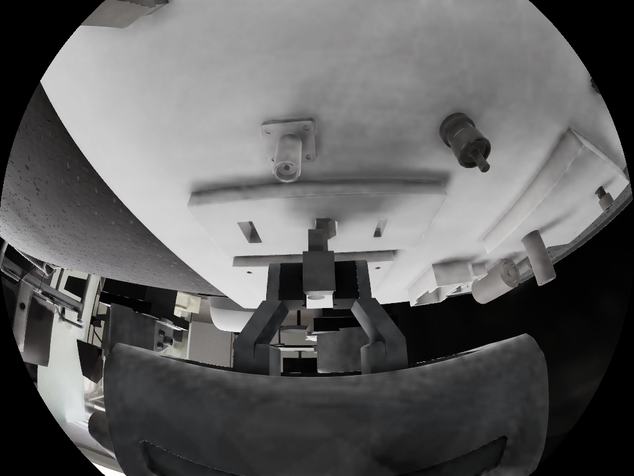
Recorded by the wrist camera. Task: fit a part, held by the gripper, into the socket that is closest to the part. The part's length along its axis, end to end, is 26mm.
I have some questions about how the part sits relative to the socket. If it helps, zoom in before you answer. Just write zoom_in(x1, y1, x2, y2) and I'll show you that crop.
zoom_in(250, 170, 400, 320)
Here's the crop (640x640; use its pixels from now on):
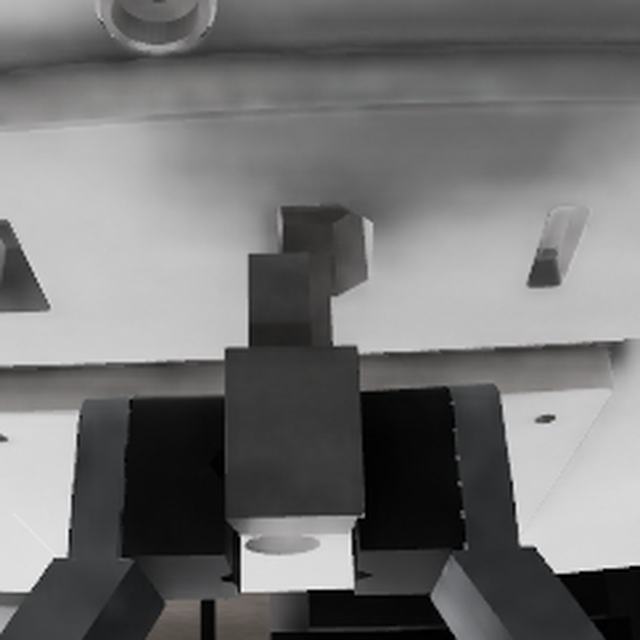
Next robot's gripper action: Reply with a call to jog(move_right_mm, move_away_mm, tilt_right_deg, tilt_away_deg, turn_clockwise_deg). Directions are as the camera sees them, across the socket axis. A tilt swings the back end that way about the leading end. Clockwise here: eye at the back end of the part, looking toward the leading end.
jog(4.0, 3.3, 1, -12, 0)
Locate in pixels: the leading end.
x=288, y=281
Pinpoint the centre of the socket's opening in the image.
x=324, y=255
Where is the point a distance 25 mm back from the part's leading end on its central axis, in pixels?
x=294, y=518
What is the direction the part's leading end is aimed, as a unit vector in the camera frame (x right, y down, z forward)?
[-0.02, -0.94, 0.33]
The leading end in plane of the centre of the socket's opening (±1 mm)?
No
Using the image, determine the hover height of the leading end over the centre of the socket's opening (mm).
5.2 mm
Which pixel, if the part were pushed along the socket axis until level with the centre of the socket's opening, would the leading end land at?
x=287, y=241
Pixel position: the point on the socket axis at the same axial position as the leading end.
x=326, y=295
